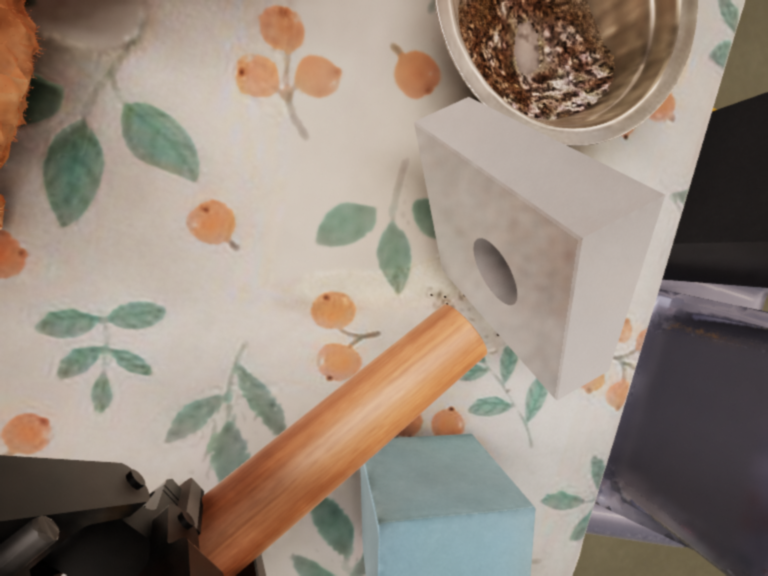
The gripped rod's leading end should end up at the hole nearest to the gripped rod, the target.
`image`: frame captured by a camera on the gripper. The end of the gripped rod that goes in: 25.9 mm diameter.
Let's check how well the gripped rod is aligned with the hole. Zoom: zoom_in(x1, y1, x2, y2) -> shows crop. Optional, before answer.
zoom_in(160, 110, 580, 530)
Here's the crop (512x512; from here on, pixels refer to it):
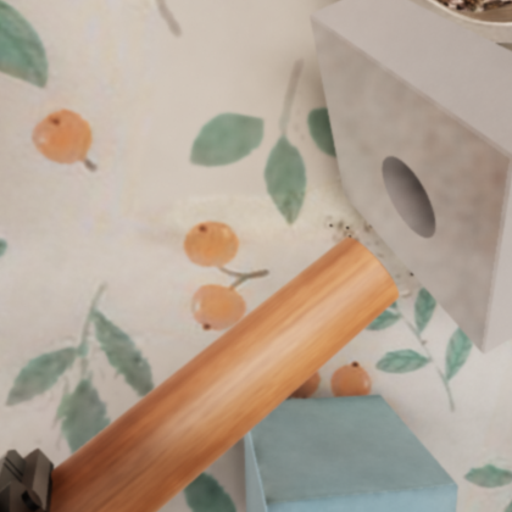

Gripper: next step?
Swing the gripped rod's back end 11° toward the top of the picture, pivoting on its leading end. Shift the gripped rod 0.0144 m toward the top of the picture and 0.0024 m to the far side. Then guide it straight in.
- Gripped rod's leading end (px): (371, 267)
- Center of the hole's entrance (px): (407, 197)
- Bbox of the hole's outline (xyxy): [382, 156, 435, 238]
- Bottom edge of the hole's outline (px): (430, 237)
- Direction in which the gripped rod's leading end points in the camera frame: [0.78, -0.61, 0.15]
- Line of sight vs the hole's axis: 68°
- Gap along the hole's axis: 0.0228 m
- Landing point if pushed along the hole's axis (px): (431, 234)
